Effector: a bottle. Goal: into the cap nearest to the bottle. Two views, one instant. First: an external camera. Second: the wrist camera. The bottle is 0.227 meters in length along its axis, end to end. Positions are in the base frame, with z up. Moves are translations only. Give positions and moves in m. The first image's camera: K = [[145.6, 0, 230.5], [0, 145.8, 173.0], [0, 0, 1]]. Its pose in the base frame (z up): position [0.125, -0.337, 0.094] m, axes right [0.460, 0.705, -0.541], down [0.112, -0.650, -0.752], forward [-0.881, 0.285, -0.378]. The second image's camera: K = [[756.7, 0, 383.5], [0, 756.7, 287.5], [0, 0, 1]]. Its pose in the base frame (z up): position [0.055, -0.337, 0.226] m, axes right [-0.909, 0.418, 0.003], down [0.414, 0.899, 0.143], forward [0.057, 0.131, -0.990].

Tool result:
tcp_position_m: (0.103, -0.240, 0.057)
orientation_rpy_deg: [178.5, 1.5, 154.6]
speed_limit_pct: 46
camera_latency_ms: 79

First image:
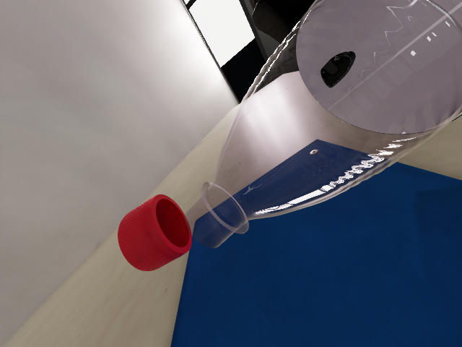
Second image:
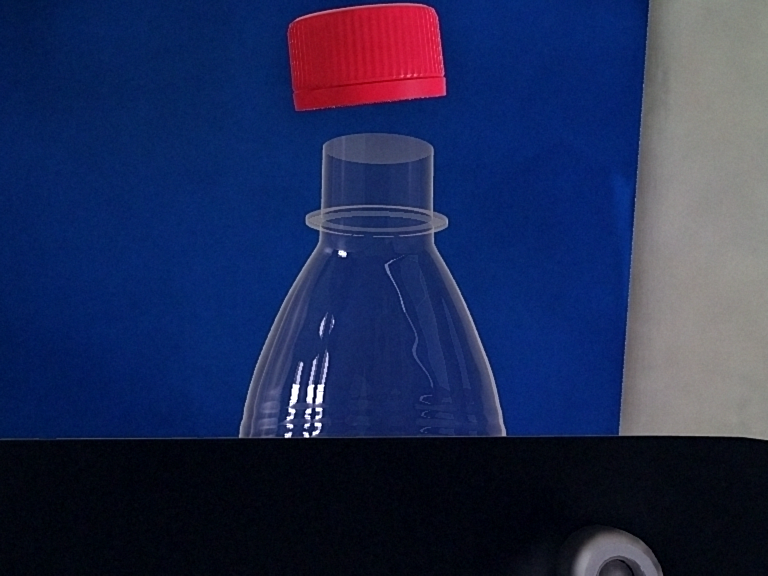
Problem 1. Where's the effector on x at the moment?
0.103
